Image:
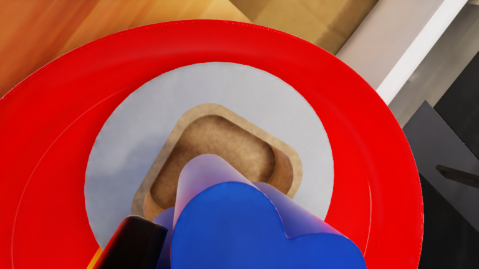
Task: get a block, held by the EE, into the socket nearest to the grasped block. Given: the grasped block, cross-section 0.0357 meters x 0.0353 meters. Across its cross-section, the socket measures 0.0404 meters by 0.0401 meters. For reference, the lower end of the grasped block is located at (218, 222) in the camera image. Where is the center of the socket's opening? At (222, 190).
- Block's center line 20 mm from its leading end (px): (229, 254)
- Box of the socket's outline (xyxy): [130, 102, 304, 267]
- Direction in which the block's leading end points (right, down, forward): [-0.21, -0.03, 0.98]
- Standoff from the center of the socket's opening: 3 mm
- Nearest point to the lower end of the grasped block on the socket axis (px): (224, 194)
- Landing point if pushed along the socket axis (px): (216, 217)
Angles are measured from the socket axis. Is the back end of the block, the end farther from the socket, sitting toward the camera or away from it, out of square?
Toward the camera
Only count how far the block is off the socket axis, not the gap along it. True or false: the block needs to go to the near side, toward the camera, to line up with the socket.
True
